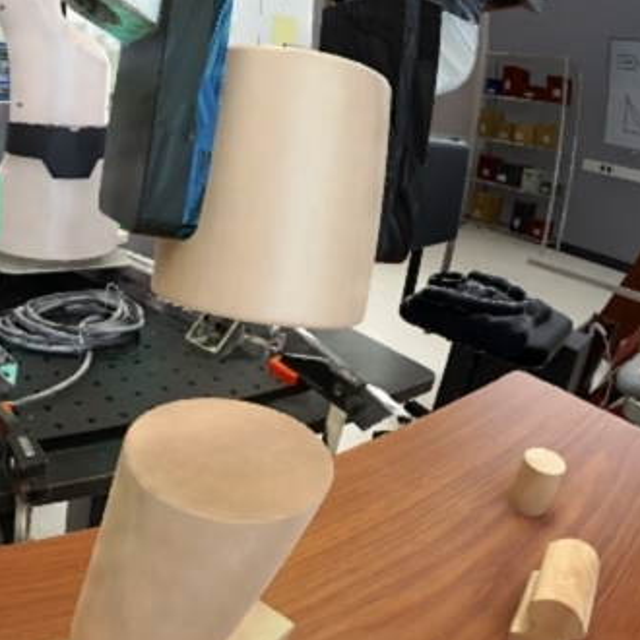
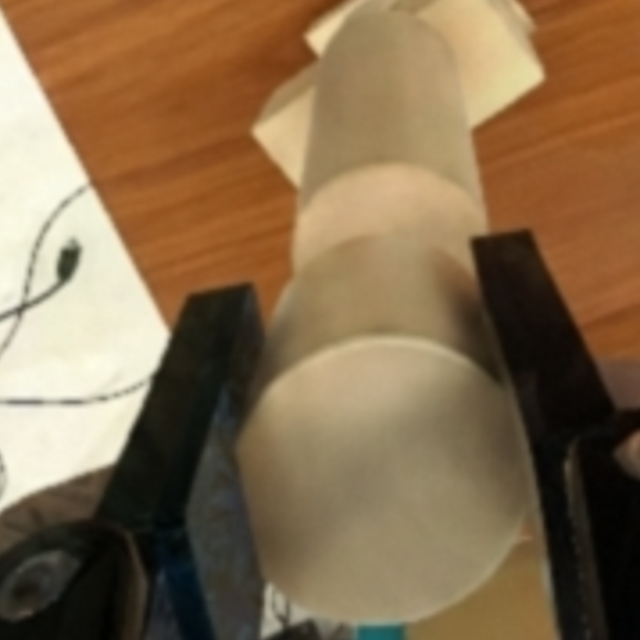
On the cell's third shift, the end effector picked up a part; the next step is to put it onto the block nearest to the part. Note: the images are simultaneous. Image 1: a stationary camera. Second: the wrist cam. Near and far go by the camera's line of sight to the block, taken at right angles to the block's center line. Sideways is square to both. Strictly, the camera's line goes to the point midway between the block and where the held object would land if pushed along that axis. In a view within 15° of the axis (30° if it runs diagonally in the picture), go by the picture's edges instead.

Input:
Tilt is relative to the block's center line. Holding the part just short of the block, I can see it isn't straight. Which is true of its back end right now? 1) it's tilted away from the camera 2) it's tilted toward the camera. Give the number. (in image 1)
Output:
1
